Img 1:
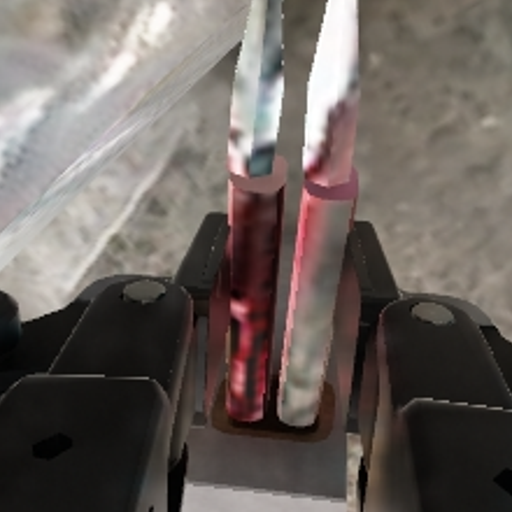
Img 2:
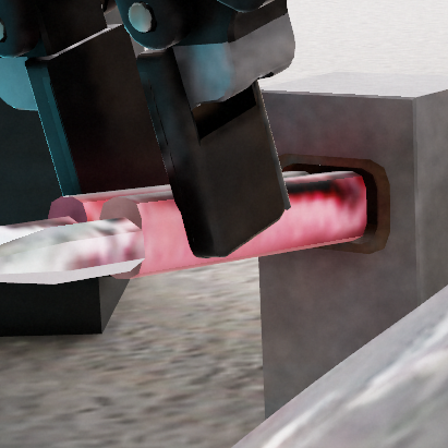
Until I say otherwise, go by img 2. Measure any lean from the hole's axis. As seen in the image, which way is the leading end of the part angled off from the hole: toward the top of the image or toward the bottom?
bottom
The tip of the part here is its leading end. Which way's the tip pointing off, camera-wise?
Toward the camera.
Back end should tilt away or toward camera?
toward
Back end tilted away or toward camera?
away
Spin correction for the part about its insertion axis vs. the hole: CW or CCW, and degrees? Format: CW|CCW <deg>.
CW 4
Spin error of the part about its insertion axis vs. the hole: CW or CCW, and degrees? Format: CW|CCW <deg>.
CCW 4
